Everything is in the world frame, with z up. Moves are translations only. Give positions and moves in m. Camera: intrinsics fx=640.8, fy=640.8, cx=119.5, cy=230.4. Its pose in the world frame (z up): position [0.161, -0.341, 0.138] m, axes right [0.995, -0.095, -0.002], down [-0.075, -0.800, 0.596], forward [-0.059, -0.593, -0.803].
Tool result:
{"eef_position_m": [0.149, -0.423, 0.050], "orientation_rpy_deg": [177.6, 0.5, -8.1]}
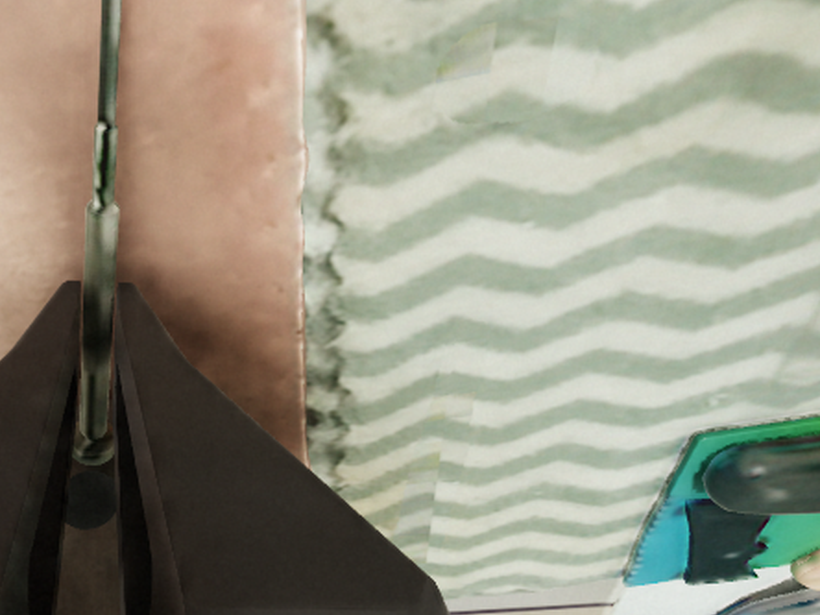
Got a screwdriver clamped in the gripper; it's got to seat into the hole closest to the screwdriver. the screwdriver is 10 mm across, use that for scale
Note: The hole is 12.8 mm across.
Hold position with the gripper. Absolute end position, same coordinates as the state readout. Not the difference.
[0.149, -0.423, 0.050]
